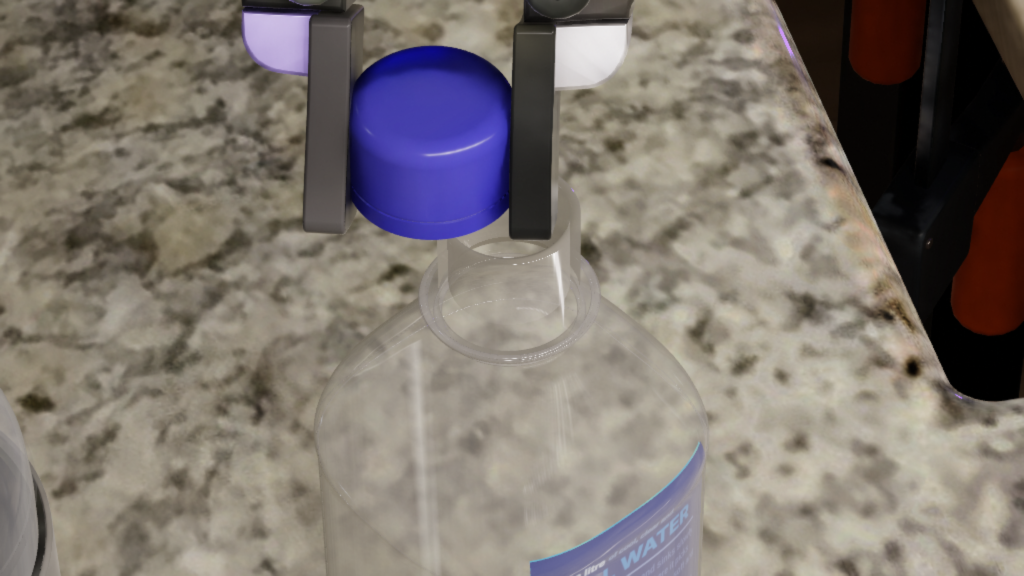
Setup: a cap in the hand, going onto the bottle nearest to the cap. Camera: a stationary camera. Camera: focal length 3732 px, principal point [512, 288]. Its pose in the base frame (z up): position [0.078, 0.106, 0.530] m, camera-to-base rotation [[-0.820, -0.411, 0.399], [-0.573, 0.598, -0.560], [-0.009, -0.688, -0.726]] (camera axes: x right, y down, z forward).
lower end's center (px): [433, 178]
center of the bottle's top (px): [508, 212]
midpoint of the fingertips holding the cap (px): [429, 229]
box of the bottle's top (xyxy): [436, 161, 581, 265]
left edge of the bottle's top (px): [435, 214]
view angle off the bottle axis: 44.6°
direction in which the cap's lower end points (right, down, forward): [0.01, 0.69, 0.73]
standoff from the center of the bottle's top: 9.8 mm
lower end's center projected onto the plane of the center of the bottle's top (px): [435, 218]
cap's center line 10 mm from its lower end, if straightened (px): [432, 137]
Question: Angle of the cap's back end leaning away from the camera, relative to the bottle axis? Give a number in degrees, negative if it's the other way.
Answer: 0.0
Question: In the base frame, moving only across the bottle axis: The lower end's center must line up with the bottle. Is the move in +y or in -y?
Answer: -y
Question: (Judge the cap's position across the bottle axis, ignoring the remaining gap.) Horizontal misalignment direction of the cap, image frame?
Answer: left
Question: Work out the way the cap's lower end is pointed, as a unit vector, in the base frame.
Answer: [0.00, 0.00, -1.00]
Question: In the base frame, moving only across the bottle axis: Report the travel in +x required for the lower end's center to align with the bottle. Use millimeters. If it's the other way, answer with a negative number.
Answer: -9.7
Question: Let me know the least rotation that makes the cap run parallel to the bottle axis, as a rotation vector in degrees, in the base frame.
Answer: [0, 0, 0]
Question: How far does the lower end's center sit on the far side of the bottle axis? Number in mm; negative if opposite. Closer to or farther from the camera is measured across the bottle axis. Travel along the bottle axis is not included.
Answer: -1.0
